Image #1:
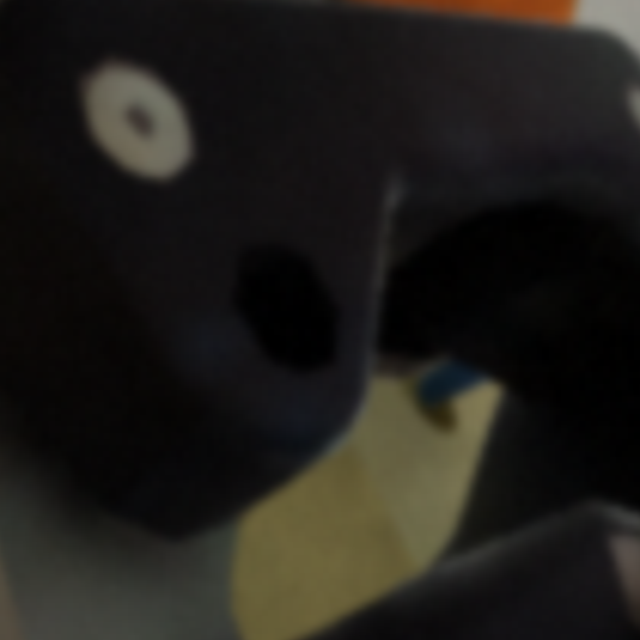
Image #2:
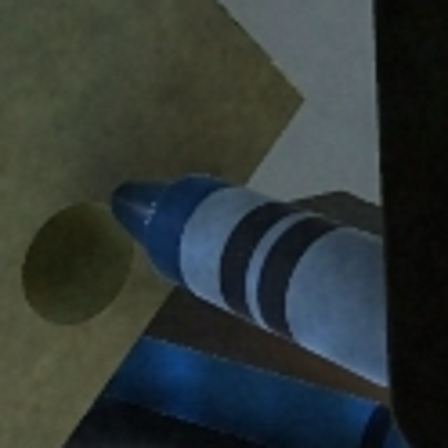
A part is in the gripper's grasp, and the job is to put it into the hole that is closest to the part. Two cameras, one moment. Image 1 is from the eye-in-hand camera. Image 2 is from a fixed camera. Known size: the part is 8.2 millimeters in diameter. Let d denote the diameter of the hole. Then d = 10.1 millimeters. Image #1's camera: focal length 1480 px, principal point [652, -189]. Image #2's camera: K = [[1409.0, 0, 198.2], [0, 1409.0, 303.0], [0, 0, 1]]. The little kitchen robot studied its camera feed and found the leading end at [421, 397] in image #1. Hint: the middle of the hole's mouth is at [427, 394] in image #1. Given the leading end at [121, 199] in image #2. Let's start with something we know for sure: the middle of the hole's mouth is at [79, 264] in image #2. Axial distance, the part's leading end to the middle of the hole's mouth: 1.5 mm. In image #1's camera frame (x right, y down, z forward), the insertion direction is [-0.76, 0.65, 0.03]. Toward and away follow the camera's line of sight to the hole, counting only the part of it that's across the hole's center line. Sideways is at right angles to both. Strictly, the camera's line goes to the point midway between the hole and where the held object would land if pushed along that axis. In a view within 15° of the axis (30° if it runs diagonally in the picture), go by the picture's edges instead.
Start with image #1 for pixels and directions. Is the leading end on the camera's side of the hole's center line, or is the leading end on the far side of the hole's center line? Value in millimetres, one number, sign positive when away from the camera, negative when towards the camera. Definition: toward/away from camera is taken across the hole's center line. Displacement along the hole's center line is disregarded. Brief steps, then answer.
Image #1: leading end at [421, 397], hole at [427, 394]
Image #2: leading end at [121, 199], hole at [79, 264]
Let g be the gap along the axis, d the offset away from image #1's camera, and s the offset downward in image #1
s ≈ -0.1 mm
In image #1 it looks -0.8 mm out along the axis: 0.93 g + 0.37 d = -0.8
In image #2 it looks -5.9 mm across the axis (down is positive): 0.98 d + 0.22 s = -5.9
Solving: g = 1.5 mm, d = -6.0 mm
Answer: -6.0
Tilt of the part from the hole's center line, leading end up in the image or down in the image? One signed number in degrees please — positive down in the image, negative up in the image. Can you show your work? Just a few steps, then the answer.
Leading end at [421, 397]
10 mm back along its center line: [489, 343]
If it were straight, that would be at [489, 340]
The difference has a component of 1.9 px down in the image
At about 9.27 px/mm, that's 1.9 / 9.27 = 0.2 mm
Its tail end leans asin(0.2 / 10) = 1° that way, so its leading end points up in the image
Answer: -1
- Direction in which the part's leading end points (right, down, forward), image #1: [-0.76, 0.64, 0.10]
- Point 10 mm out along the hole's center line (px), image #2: [153, 311]
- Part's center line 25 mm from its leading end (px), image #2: [348, 296]
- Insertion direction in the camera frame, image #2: [-0.60, -0.36, 0.72]
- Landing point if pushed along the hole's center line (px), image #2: [110, 192]
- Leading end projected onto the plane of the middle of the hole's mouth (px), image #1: [410, 406]
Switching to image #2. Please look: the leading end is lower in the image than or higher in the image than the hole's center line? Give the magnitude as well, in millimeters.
Higher, 5.9 mm
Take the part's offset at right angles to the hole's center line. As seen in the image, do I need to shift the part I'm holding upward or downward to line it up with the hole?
downward
